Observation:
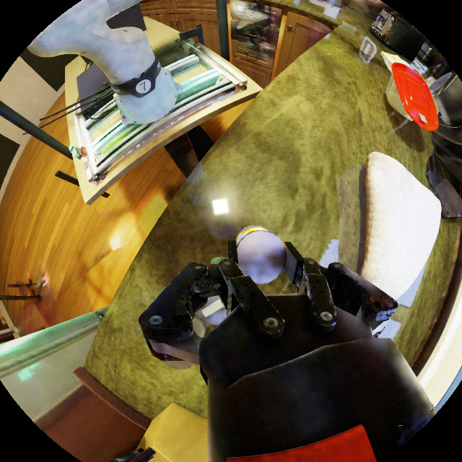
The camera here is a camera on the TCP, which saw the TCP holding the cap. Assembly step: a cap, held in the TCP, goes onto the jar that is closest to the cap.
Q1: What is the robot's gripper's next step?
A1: Move the cap 2 mm right and 11 mm toward the top of the picture. Then slide it straight on.
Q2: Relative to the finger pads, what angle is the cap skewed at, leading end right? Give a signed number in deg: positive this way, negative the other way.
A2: 4
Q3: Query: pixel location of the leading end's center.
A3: (258, 256)
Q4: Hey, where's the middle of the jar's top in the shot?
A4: (258, 244)
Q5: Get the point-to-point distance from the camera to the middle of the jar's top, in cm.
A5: 19.1 cm
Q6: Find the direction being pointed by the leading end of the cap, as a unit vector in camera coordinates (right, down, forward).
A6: [0.02, 0.09, 1.00]
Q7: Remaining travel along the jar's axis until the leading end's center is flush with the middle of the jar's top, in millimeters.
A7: Unclear when looking along the axis: about 9 to 29 mm. A look from the side would settle it.
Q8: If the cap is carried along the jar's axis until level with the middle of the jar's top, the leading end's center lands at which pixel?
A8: (256, 255)
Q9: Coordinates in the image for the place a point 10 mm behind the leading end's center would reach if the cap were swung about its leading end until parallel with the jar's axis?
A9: (260, 256)
